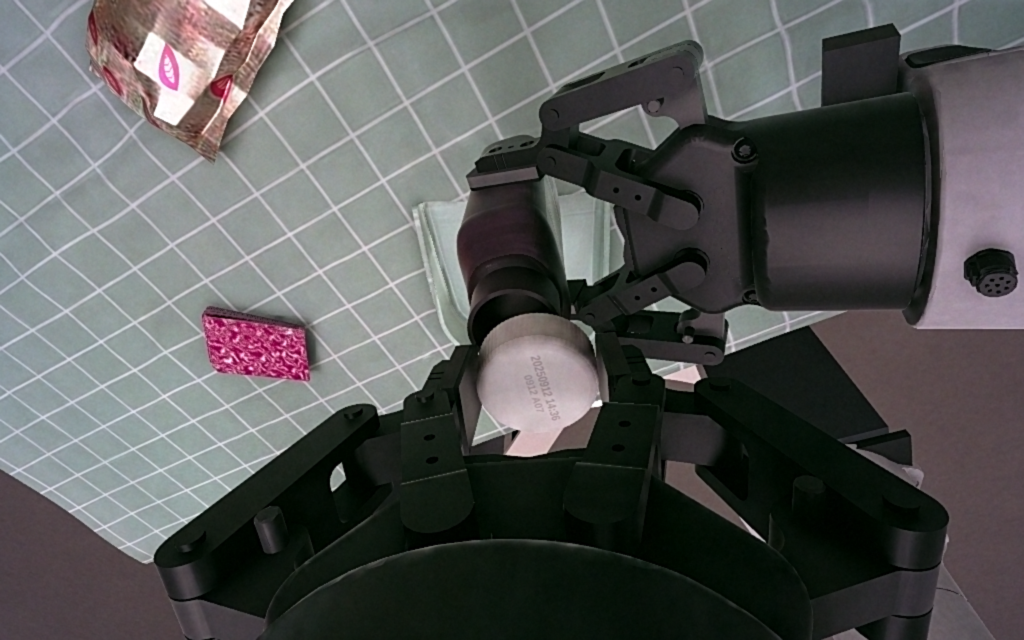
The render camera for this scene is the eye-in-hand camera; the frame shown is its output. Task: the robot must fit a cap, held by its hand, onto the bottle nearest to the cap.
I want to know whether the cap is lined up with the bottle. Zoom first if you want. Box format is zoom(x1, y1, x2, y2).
zoom(380, 230, 620, 470)
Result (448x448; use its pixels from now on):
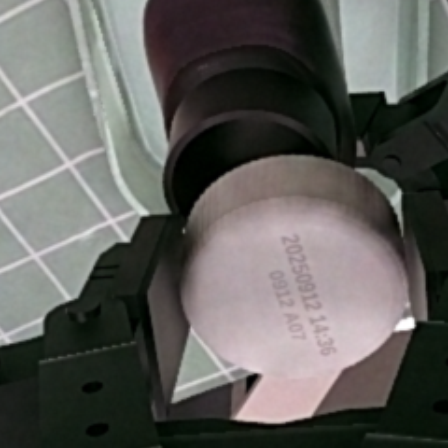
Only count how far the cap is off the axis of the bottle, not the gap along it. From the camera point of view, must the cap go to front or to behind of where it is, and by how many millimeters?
To front, 5.9 mm
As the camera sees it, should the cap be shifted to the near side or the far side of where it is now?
the near side
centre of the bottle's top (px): (250, 186)
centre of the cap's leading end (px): (292, 245)
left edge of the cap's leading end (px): (183, 243)
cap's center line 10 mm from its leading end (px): (293, 278)
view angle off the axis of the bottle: 34°
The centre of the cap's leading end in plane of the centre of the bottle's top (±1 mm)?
no
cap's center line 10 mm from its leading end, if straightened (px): (292, 279)
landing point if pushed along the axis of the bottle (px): (292, 212)
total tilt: 1°
